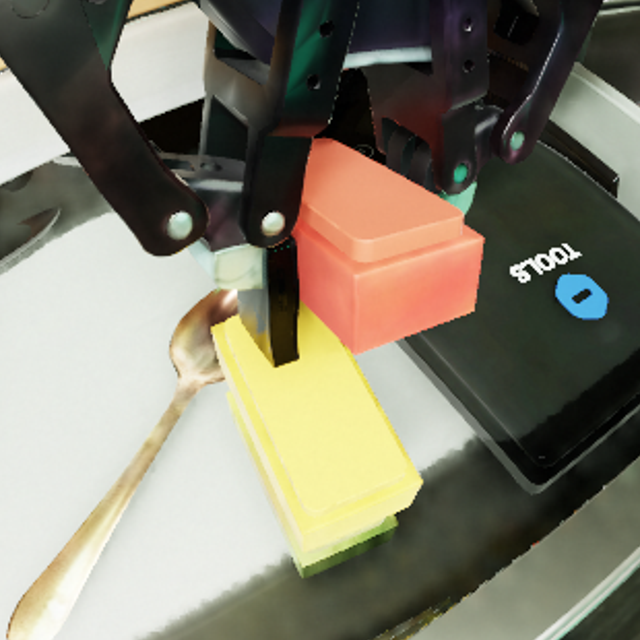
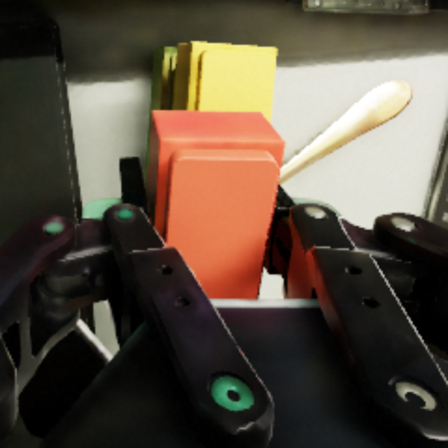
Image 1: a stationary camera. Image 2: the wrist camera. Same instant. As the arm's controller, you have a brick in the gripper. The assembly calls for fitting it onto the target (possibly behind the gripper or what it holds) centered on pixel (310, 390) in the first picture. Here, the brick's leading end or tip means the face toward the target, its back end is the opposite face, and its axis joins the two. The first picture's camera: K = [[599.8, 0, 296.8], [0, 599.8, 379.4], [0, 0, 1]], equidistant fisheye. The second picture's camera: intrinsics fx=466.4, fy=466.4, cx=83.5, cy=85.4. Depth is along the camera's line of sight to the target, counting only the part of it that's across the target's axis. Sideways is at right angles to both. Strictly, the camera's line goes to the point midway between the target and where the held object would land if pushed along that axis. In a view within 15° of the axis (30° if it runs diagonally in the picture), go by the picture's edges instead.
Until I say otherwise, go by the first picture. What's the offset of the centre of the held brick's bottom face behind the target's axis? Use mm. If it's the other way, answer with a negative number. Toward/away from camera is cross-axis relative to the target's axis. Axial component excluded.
26
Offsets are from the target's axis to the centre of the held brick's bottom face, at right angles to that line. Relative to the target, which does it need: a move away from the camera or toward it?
toward
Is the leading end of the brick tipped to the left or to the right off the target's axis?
right
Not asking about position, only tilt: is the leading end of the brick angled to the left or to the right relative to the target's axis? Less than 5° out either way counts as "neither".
neither
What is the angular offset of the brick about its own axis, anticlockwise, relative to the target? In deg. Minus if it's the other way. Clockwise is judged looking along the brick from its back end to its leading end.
4.3
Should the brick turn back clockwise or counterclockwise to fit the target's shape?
clockwise
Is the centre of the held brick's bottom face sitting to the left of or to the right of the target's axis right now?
right
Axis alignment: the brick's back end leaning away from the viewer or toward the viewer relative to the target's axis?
away
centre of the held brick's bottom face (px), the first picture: [342, 267]
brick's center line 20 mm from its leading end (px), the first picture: [341, 193]
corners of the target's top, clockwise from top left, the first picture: [218, 320], [312, 287], [414, 470], [307, 517]
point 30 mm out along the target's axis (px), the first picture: [312, 320]
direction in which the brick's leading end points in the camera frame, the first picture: [0.05, 0.75, 0.66]
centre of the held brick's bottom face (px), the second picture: [196, 202]
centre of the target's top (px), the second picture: [233, 133]
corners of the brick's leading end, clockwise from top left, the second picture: [151, 109], [261, 111], [236, 283], [141, 280]
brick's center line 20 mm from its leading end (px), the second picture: [211, 245]
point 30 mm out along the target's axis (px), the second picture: [276, 149]
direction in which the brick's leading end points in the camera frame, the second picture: [0.03, -0.35, 0.94]
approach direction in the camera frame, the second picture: [-0.09, -0.04, 1.00]
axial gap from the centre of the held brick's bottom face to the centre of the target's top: 17 mm
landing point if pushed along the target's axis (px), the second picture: [181, 188]
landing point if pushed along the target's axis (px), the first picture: [338, 307]
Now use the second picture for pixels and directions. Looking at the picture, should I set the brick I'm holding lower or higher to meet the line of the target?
higher
